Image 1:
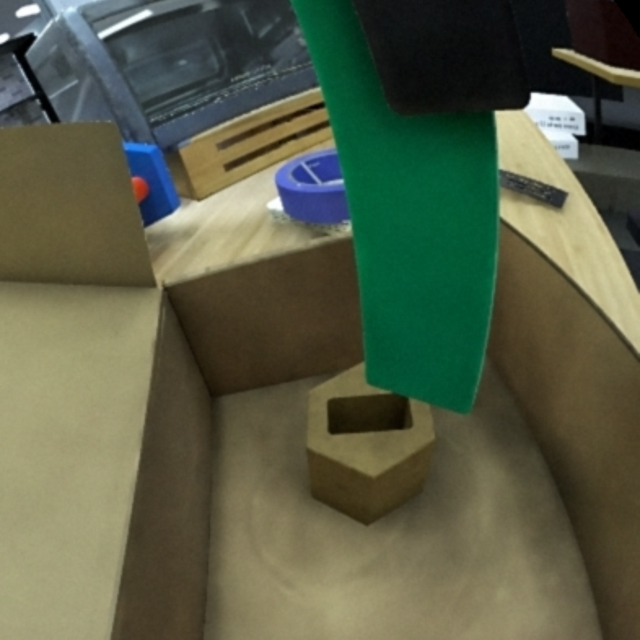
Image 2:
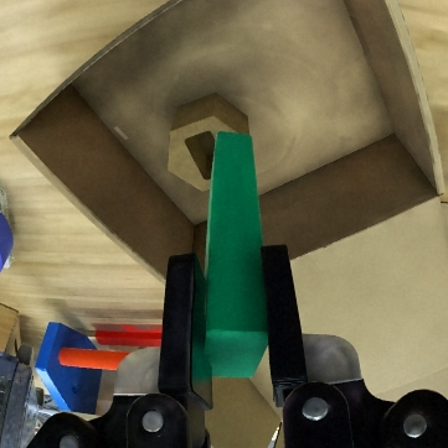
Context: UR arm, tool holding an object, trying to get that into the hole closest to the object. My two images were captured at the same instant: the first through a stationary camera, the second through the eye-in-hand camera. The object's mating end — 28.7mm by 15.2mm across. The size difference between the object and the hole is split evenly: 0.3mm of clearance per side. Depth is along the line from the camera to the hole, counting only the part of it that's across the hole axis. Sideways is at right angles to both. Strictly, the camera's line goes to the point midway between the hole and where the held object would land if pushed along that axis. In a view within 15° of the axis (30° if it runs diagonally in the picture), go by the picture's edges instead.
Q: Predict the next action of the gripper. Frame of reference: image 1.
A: Roll the object 28° counterclockwise, as seen from its tail end. Move the object 15.8 mm left and 15.7 mm to the far side. Then guide it straight in.

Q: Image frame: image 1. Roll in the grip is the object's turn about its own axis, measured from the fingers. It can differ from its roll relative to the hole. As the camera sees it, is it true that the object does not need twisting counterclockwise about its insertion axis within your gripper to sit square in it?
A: No

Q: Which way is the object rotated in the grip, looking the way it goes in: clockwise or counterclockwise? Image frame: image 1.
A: clockwise
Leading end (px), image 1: [423, 378]
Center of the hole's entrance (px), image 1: [369, 413]
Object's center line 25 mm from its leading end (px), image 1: [429, 293]
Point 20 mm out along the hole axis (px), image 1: [369, 369]
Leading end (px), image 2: [230, 160]
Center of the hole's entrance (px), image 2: [207, 156]
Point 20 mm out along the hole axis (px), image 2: [205, 177]
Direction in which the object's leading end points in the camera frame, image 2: [-0.05, -0.64, 0.77]
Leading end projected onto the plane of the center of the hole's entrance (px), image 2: [230, 126]
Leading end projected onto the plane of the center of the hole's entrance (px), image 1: [411, 456]
